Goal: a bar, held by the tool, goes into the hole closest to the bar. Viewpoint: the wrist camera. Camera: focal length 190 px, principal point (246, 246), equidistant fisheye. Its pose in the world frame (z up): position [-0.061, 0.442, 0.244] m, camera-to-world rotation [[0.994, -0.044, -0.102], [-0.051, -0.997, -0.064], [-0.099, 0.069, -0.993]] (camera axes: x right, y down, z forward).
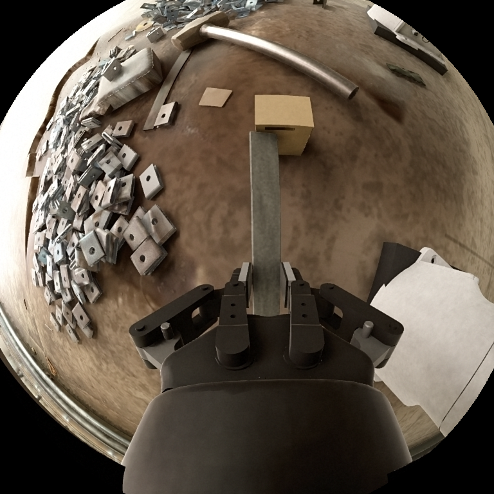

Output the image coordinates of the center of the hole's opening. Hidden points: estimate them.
(279, 128)

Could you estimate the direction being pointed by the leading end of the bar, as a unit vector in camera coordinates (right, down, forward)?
[-0.02, -0.99, -0.12]

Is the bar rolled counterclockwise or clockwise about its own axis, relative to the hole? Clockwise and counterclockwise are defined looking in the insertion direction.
Clockwise

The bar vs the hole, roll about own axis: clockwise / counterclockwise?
Clockwise

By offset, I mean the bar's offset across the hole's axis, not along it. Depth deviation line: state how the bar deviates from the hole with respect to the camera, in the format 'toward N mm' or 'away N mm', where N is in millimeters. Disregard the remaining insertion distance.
away 5.1 mm

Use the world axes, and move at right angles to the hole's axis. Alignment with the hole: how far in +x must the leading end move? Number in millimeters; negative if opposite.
+14.0

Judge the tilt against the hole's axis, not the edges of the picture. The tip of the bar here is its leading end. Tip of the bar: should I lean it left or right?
Right.

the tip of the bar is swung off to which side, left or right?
left

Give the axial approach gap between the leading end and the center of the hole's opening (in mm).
1.6 mm

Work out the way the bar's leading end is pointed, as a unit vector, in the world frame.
[0.04, 1.00, 0.06]

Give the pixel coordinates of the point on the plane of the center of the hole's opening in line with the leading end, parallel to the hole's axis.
(263, 131)

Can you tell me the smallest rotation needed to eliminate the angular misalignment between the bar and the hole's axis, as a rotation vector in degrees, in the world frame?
[-3, 0, -2]

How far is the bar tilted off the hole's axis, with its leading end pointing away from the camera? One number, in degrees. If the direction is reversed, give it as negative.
-3

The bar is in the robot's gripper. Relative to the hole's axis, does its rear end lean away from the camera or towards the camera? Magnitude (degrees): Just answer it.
Away, 3°

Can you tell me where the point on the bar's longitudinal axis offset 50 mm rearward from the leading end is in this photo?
(265, 186)

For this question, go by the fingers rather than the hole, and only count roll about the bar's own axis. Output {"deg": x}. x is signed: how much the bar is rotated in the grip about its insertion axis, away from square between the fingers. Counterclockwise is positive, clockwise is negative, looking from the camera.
{"deg": -16}

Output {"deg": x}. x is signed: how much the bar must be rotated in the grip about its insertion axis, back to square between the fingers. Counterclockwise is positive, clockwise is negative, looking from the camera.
{"deg": 16}

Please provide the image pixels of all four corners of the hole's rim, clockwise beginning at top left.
(264, 127), (294, 127), (294, 130), (264, 129)

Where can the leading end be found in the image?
(263, 133)
